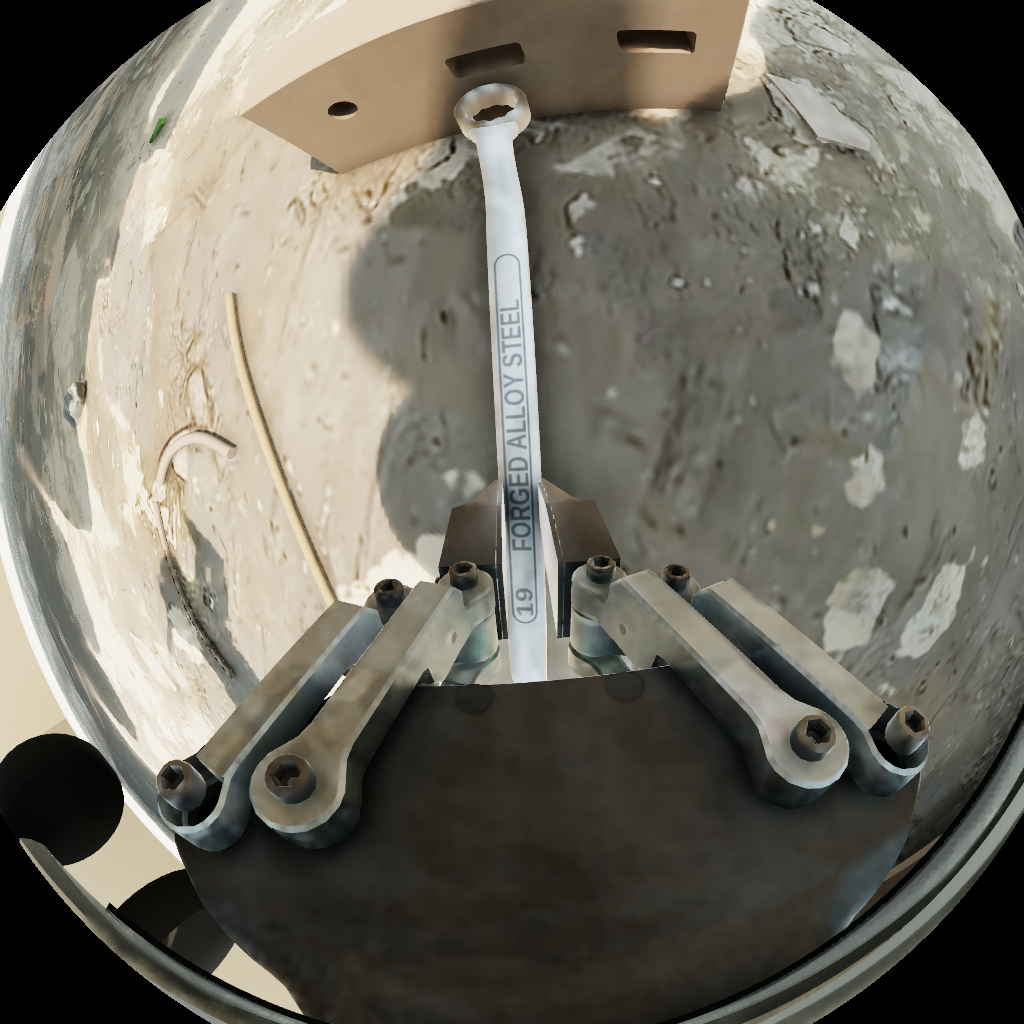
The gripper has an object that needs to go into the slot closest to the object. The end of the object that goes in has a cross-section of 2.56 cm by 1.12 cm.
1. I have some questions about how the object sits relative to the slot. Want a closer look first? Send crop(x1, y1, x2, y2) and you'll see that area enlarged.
crop(390, 0, 690, 300)
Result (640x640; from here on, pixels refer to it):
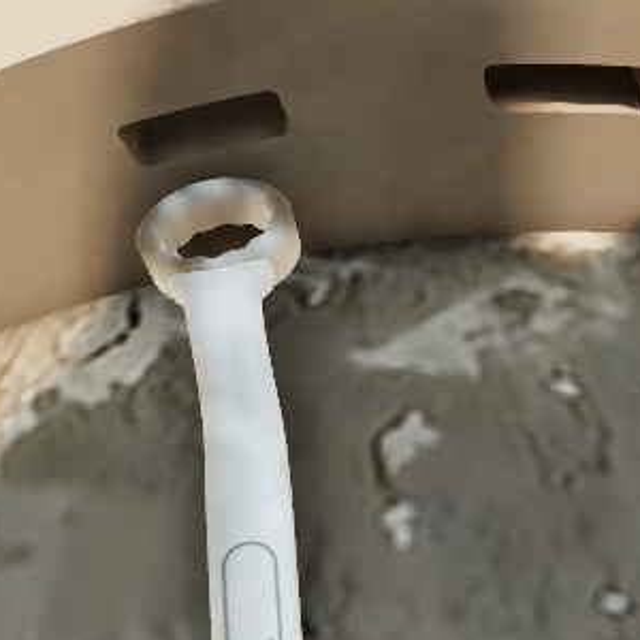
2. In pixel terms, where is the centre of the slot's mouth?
[204, 128]
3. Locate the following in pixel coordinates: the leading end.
[217, 196]
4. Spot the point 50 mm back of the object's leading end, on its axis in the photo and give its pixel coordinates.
[227, 397]
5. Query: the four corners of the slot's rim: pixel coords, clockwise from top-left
[113, 128], [275, 88], [293, 134], [140, 168]
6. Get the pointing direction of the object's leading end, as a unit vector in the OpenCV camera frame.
[-0.05, -0.98, -0.17]
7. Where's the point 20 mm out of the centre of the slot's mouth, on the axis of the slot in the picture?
[209, 201]
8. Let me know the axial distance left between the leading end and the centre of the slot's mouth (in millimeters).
5 mm
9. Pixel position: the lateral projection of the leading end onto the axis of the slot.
[205, 145]
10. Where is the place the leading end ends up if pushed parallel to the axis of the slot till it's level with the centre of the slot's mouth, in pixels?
[215, 179]
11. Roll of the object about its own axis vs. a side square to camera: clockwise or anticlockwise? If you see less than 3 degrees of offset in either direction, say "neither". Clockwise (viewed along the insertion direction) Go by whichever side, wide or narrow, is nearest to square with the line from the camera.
Anticlockwise
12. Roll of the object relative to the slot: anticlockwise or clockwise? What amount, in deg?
Clockwise, 5 degrees
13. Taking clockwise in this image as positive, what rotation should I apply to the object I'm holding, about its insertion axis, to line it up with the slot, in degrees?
-5°
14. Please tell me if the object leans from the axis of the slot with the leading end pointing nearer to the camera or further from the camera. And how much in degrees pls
Further, 4 degrees
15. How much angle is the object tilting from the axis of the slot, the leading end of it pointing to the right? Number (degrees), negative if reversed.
1
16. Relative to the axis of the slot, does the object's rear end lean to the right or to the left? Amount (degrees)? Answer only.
Left, 1 degree
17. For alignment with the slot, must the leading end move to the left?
Yes
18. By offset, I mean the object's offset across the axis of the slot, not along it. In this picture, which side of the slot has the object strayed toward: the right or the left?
It has strayed toward the right.
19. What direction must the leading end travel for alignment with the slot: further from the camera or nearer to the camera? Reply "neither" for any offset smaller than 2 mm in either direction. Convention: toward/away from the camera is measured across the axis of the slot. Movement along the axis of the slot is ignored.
Nearer
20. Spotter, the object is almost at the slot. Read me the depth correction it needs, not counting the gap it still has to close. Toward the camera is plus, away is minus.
+14 mm
